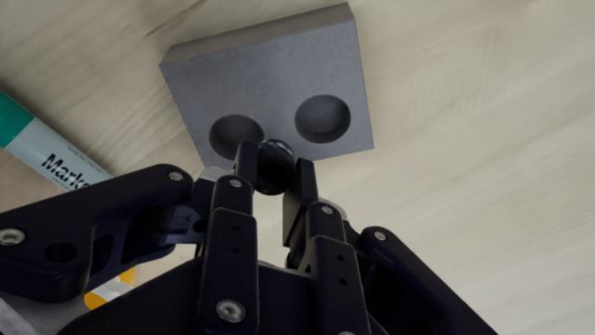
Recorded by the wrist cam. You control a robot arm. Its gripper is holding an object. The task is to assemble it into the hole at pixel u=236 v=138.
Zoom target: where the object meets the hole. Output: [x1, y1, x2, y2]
[150, 80, 370, 300]
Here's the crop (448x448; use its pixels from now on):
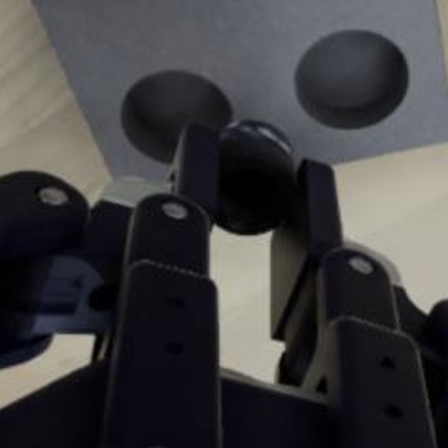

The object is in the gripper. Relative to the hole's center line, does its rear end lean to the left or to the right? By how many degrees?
1° left

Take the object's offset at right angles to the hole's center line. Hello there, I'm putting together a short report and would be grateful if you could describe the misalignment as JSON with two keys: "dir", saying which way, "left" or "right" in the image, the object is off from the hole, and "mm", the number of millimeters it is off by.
{"dir": "right", "mm": 17.4}

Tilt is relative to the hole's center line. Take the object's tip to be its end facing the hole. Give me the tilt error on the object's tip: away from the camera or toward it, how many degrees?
Away from the camera, 9°

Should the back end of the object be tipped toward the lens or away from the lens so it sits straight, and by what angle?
Away from the lens, 9°

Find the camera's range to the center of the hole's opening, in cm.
20.0 cm

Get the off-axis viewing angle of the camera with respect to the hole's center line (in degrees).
33

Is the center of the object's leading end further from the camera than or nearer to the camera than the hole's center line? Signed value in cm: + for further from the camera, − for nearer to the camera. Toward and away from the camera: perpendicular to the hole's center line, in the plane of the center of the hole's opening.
0.05

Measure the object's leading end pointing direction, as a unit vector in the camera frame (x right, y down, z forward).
[-0.03, -0.45, 0.89]

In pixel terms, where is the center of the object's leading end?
x=249, y=162

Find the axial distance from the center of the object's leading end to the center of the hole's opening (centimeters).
1.32

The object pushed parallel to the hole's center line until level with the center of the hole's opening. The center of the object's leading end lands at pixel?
x=251, y=129

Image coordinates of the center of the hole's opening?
x=177, y=119
